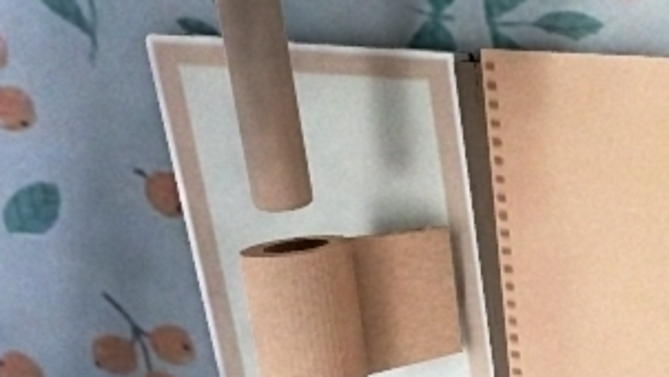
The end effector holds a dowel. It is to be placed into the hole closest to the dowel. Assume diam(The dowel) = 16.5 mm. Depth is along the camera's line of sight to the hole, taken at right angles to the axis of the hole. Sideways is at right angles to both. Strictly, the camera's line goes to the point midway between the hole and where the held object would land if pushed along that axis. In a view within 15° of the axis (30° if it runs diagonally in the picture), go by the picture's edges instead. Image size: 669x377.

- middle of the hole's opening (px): (296, 245)
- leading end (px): (285, 210)
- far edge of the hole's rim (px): (295, 240)
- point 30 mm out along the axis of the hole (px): (285, 174)
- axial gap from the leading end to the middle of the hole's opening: 15.4 mm
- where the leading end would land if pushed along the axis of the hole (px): (290, 247)
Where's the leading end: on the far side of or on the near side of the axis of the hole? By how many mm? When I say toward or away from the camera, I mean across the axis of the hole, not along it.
Unclear from this view: somewhere between 8.0 mm to the near side and 9.0 mm to the far side. I'd look again from closer, or from another side.
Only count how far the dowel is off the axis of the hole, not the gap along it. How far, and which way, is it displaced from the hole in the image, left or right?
1.7 mm left
